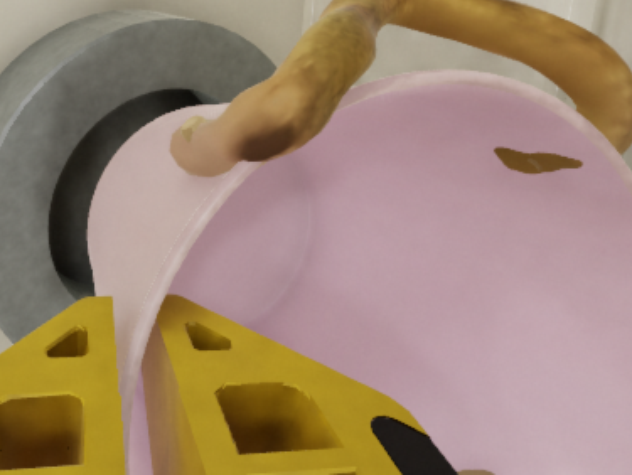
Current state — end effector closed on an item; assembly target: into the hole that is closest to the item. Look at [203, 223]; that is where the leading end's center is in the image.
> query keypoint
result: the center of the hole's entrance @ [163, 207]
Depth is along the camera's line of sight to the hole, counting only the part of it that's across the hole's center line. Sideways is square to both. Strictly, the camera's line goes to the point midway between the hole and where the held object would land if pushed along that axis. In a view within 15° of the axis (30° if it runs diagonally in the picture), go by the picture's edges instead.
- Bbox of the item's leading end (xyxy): [86, 104, 309, 340]
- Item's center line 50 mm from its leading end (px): [293, 292]
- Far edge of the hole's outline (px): [235, 259]
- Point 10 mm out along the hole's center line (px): [180, 219]
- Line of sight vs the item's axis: 28°
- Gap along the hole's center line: 20 mm
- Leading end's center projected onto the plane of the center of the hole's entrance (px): [169, 198]
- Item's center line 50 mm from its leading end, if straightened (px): [329, 313]

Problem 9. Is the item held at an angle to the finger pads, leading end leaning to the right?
No

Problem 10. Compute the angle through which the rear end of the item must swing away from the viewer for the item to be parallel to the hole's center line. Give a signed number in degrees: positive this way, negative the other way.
14

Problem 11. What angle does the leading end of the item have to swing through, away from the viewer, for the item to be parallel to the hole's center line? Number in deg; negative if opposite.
-14
